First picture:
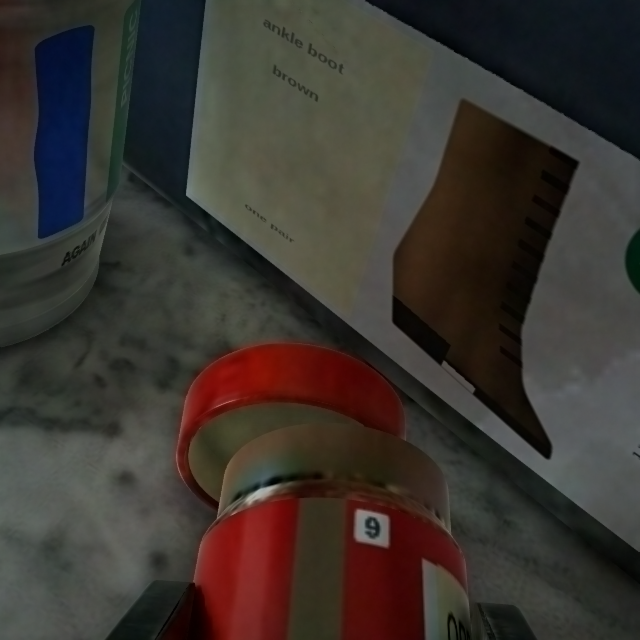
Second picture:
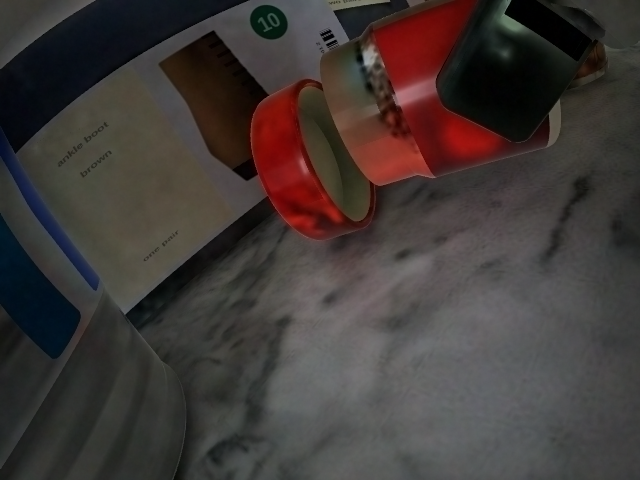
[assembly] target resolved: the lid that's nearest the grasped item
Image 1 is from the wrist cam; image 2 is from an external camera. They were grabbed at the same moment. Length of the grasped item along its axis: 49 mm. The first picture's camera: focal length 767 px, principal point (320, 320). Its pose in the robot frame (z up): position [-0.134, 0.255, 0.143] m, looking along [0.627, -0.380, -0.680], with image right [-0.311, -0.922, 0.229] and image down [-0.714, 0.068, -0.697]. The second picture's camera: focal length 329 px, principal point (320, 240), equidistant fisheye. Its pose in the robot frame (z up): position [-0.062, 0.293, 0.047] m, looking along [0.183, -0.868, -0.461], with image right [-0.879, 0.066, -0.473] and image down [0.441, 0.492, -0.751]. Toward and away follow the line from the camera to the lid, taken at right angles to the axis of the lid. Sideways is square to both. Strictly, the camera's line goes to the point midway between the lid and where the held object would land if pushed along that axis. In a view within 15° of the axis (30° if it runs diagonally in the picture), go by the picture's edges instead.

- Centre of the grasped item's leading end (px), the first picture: (335, 493)
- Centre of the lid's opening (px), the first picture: (290, 472)
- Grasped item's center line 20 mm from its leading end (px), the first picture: (329, 599)
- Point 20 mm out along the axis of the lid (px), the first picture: (281, 569)
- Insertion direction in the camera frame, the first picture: [0.05, -0.69, 0.72]
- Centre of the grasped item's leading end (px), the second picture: (359, 116)
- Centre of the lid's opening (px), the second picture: (341, 150)
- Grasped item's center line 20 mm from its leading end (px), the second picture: (426, 92)
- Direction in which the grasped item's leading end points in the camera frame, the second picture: [-0.84, 0.22, 0.49]
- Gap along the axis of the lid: 0.0064 m
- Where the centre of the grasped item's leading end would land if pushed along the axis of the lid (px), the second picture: (339, 125)
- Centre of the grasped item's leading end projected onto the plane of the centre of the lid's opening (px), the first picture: (336, 464)
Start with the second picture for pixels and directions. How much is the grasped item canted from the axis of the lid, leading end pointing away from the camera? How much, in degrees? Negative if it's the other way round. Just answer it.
0
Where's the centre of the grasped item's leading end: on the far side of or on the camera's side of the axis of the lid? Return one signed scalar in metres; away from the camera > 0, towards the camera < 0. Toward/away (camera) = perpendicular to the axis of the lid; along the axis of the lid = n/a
0.0062
